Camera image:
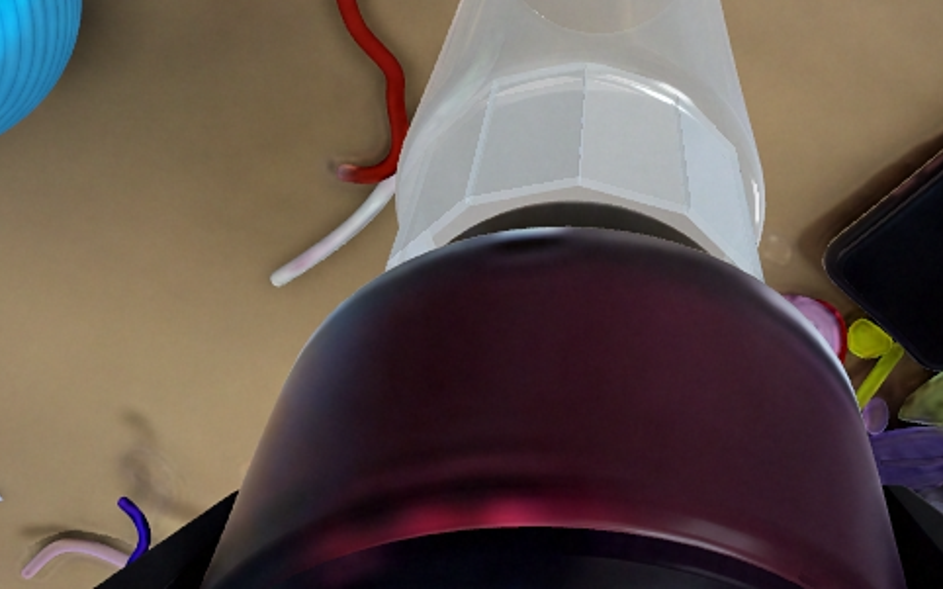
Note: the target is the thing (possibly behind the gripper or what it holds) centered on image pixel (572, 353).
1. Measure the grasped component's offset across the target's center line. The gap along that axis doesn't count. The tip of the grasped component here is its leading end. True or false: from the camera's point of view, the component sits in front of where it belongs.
True

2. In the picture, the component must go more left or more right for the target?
More left
